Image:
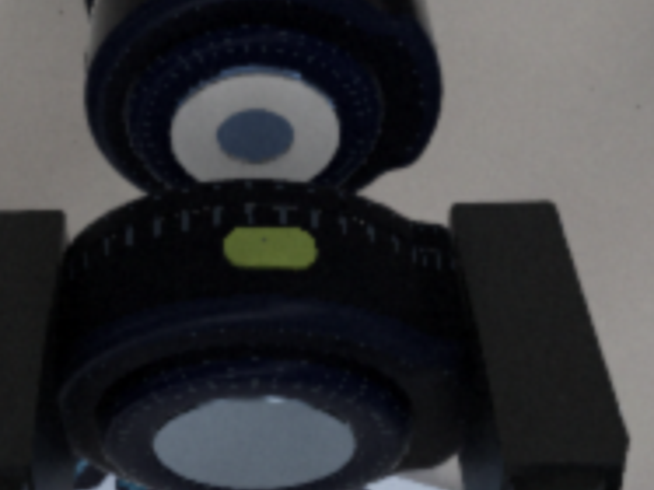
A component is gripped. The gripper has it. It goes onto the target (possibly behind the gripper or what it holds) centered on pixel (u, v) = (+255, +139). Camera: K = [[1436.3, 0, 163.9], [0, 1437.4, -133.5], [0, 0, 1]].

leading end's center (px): [261, 286]
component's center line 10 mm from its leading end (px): [266, 416]
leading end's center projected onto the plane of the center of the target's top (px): [253, 130]
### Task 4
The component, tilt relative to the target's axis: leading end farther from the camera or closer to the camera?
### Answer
closer
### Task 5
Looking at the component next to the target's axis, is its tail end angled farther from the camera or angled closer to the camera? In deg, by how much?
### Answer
farther, 9°
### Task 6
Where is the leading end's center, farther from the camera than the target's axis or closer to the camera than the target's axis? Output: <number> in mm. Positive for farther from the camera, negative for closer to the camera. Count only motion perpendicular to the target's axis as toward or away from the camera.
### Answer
-1
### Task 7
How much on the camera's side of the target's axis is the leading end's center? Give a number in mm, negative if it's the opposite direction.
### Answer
1
